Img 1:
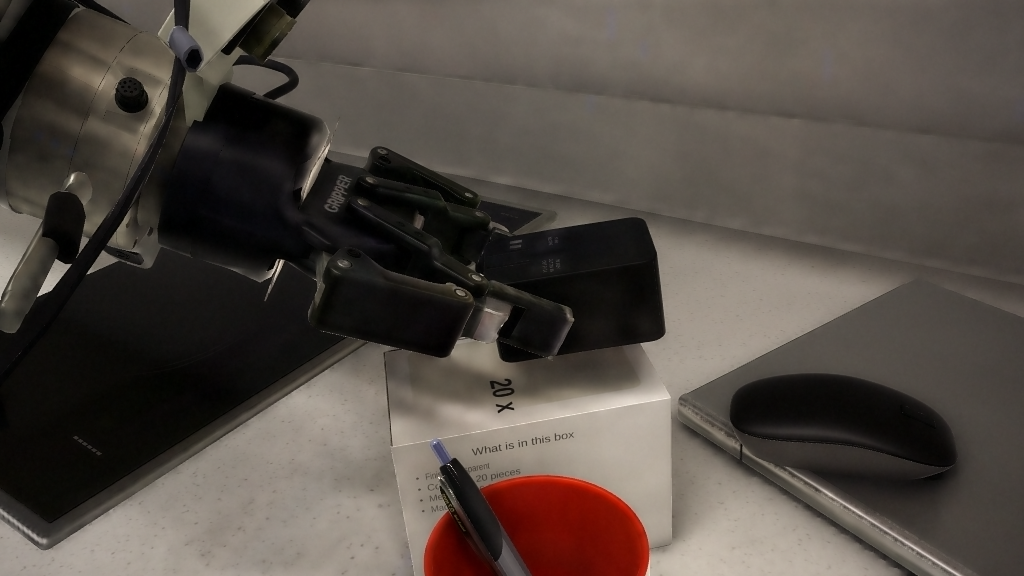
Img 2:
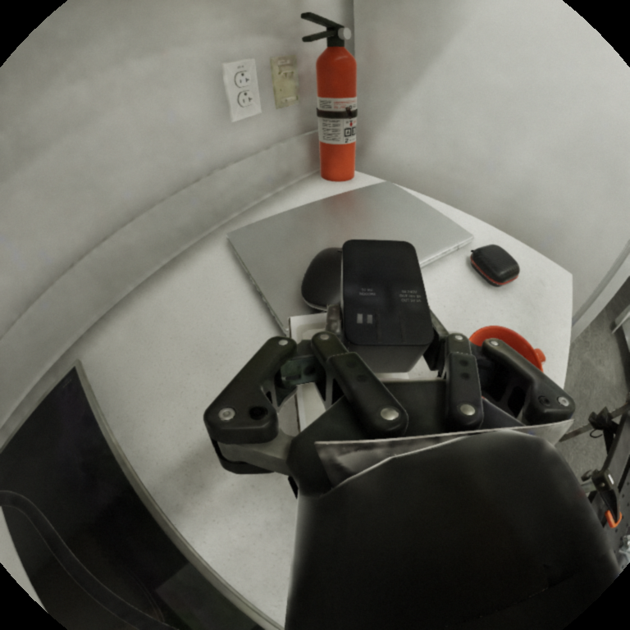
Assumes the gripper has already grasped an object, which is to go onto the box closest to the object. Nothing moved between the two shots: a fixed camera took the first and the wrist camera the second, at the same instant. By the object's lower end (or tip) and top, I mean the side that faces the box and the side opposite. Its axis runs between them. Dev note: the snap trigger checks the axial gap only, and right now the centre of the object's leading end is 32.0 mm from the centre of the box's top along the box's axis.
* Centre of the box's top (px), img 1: x=517, y=372
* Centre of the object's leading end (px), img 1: x=579, y=325
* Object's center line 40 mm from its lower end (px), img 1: x=566, y=249
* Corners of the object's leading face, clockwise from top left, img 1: x=499, y=313, x=653, y=289, x=668, y=339, x=499, y=366
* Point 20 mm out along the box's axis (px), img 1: x=514, y=337
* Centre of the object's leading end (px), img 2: x=375, y=321
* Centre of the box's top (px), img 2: x=352, y=382
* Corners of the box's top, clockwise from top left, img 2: x=287, y=316, x=386, y=304, x=431, y=458, x=302, y=482
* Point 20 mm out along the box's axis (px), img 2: x=354, y=370
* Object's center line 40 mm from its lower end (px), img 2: x=385, y=284
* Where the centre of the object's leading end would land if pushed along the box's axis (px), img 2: x=370, y=345
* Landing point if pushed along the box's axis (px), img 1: x=582, y=383
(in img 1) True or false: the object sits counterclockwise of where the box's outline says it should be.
False.
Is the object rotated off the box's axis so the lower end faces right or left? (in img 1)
Right
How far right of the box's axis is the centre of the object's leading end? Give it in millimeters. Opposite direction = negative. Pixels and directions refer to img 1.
+31.1
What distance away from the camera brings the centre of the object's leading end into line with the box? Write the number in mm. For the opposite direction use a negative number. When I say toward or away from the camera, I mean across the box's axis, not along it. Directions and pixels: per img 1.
+14.1
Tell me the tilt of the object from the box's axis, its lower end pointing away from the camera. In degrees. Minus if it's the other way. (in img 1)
0
